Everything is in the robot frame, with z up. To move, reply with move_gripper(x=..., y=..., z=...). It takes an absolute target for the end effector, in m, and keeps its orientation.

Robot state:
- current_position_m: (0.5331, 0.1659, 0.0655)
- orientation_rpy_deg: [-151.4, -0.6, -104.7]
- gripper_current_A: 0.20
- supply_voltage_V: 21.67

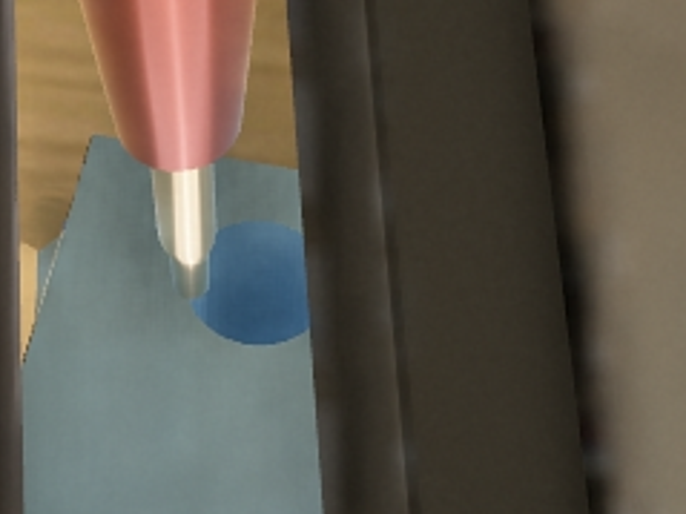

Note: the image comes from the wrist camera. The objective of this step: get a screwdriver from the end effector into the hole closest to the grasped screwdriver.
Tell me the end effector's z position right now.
0.0655 m
